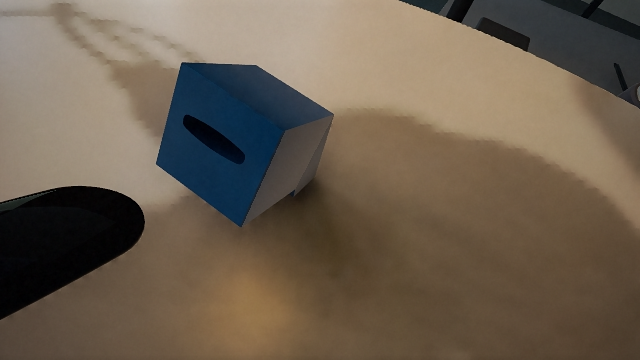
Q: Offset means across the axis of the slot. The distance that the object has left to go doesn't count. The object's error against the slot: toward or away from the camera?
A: Away

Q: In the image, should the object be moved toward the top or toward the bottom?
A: Top

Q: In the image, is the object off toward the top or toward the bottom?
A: Bottom

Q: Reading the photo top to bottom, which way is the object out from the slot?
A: Toward the bottom
